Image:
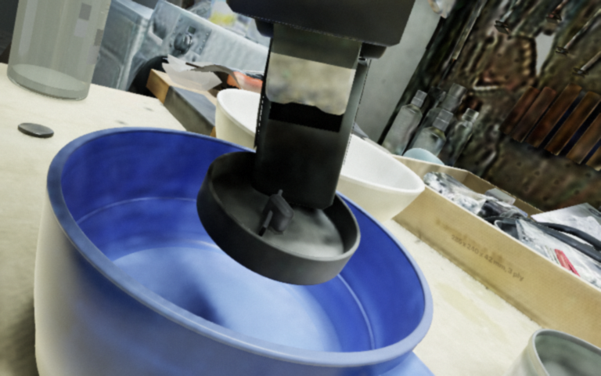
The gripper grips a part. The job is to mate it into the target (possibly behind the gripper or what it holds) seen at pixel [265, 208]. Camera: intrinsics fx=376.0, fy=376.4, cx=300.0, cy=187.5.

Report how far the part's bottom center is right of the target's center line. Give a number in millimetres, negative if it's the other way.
3.9
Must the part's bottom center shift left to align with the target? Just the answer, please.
yes
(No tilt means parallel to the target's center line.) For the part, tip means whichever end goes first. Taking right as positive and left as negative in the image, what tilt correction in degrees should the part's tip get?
3°
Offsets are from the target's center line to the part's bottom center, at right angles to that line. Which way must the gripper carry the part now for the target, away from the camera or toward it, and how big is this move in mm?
Away from the camera, 19.6 mm.
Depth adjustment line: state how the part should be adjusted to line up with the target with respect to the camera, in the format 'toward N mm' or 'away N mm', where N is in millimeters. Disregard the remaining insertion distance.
away 19.6 mm
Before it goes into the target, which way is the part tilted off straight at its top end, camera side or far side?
Camera side
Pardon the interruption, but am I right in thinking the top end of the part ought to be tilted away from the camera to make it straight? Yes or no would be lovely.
Yes
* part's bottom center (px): [274, 224]
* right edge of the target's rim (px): [421, 278]
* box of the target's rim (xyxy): [60, 129, 425, 349]
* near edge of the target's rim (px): [208, 319]
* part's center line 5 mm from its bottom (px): [282, 208]
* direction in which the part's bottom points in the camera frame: [-0.44, 0.78, 0.44]
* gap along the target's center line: 5.6 mm
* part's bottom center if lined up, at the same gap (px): [272, 191]
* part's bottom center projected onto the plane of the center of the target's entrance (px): [265, 243]
